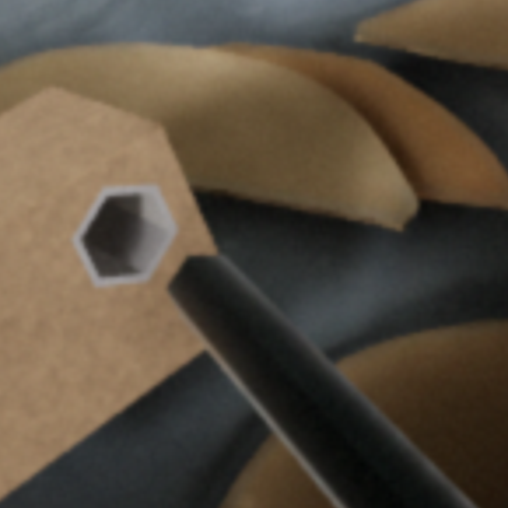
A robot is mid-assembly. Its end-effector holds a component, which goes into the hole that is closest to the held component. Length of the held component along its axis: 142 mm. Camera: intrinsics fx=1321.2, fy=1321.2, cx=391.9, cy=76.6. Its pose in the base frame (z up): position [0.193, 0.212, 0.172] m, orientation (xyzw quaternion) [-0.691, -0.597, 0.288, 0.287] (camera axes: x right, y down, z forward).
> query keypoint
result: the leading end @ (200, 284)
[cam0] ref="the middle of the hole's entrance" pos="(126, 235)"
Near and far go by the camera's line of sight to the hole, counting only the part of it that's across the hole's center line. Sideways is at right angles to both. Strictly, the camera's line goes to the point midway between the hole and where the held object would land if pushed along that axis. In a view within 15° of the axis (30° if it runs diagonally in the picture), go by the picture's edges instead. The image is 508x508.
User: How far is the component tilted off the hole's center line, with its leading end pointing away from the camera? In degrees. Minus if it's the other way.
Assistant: 7
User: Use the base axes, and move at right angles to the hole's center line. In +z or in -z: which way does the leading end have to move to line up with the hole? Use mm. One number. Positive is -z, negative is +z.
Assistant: -4
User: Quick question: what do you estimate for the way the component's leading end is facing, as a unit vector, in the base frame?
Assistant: [-0.84, -0.37, -0.39]
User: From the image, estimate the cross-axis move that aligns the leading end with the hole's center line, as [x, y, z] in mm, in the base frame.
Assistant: [-0.5, -2.3, 4.2]
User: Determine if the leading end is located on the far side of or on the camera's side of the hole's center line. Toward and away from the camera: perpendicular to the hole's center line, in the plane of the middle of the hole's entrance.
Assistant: Far side
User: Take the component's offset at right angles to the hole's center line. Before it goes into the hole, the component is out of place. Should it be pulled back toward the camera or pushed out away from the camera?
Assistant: Pulled back
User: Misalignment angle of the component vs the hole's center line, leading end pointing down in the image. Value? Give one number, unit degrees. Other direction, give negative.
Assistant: -9
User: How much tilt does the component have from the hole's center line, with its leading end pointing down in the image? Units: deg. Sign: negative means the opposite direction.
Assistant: -9
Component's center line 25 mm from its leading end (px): (277, 369)
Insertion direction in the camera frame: [-0.61, -0.14, 0.78]
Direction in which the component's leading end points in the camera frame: [-0.45, -0.22, 0.87]
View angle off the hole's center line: 30 degrees
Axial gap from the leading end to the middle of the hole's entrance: 13 mm
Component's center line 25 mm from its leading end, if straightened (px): (317, 345)
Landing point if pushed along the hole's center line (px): (149, 257)
